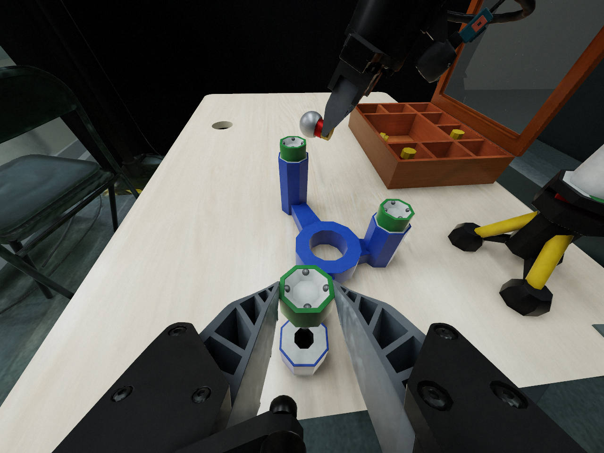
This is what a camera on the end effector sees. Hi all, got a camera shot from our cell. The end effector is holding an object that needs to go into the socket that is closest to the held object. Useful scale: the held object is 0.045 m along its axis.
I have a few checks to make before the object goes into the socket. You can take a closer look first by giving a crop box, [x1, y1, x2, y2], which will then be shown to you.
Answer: [240, 280, 340, 380]
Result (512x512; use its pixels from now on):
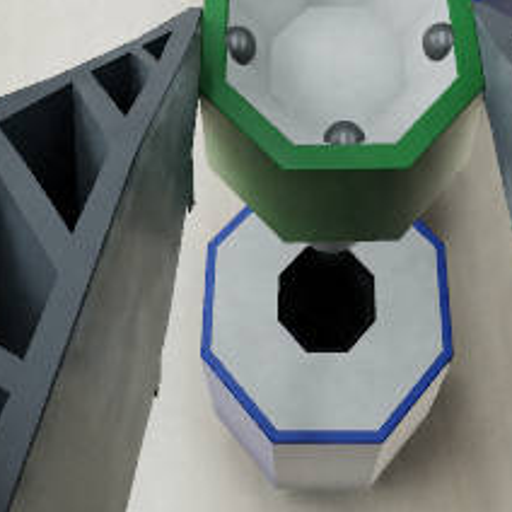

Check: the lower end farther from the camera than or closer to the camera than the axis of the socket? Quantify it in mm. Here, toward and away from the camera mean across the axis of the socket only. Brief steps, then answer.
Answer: Lower end at (330, 217), socket at (326, 297)
Gap along the axis ≈ 19.5 mm
Pushed straight in, it lands at (327, 261)
Its miss has a component of 36.2 px farther from the camera
Scale that way ≈ 7.31 px/mm
Offset = 36.2 / 7.31 = 5.0 mm
Answer: farther, 5.0 mm

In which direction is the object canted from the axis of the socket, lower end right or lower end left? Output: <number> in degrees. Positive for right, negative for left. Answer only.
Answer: 1

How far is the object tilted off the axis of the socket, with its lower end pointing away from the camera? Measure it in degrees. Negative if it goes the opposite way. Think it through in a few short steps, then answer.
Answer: Lower end at (330, 217)
30 mm back along its center line: (336, 105)
If it were straight, that would be at (337, 128)
The difference has a component of 23.6 px farther from the camera
At about 8.4 px/mm, that's 23.6 / 8.4 = 2.8 mm
Its upper end leans asin(2.8 / 30) = 5° that way, so its lower end points closer to the camera
Answer: -5
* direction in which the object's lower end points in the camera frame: [-0.01, 0.74, 0.67]
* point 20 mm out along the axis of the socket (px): (330, 254)
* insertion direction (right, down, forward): [-0.02, 0.68, 0.73]
